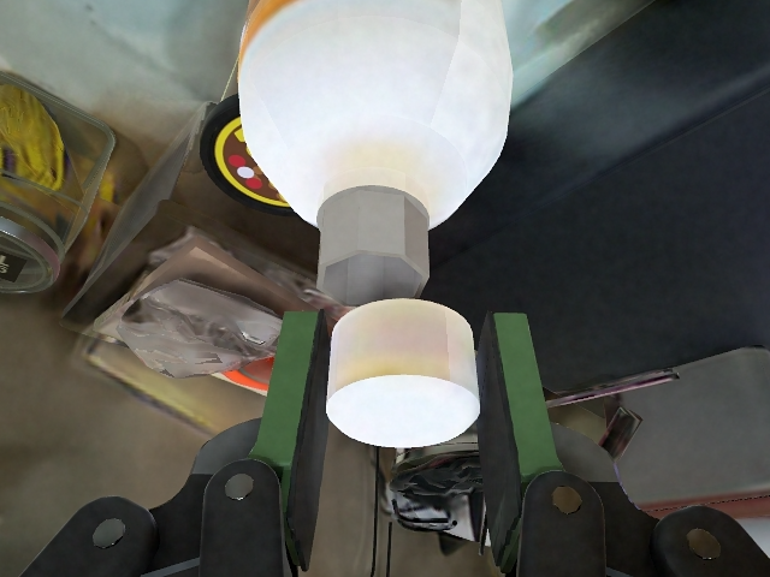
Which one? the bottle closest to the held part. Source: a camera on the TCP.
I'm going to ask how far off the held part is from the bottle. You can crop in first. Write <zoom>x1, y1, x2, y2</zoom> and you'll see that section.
<zoom>230, 160, 540, 470</zoom>
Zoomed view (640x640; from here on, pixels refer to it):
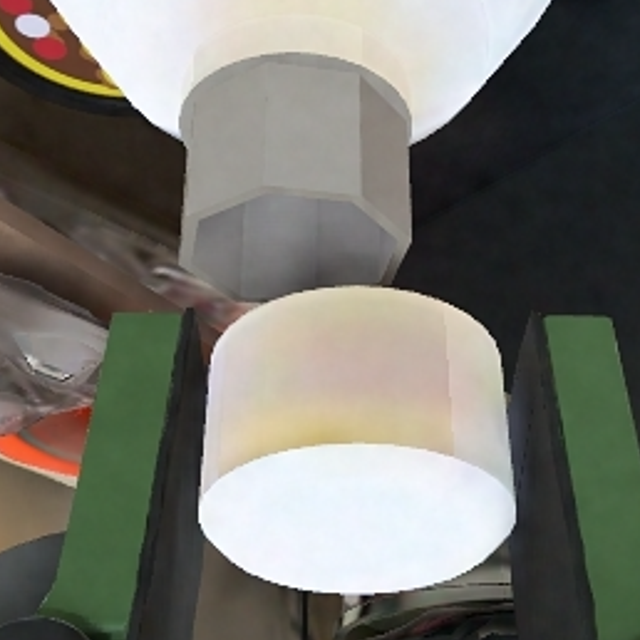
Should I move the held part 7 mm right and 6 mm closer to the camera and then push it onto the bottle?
No. That move goes the wrong way. Swing the held part's back end 6° farther from the camera, pivoting on its leading end. Shift the held part 7 mm left and 6 mm closer to the camera. Then guide it straight on.
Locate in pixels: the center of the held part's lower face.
(355, 372)
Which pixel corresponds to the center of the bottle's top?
(292, 253)
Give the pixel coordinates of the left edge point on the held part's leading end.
(210, 370)
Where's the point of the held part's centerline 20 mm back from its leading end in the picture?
(356, 535)
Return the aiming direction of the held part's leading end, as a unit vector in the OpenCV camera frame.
[0.01, -0.79, 0.61]
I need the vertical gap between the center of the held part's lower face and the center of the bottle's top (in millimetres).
12 mm
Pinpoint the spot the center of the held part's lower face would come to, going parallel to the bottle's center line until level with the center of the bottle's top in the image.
(355, 278)
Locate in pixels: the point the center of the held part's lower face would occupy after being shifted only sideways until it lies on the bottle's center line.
(289, 348)
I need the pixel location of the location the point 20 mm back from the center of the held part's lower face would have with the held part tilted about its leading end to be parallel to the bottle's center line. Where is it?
(355, 543)
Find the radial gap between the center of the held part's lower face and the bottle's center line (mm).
9 mm
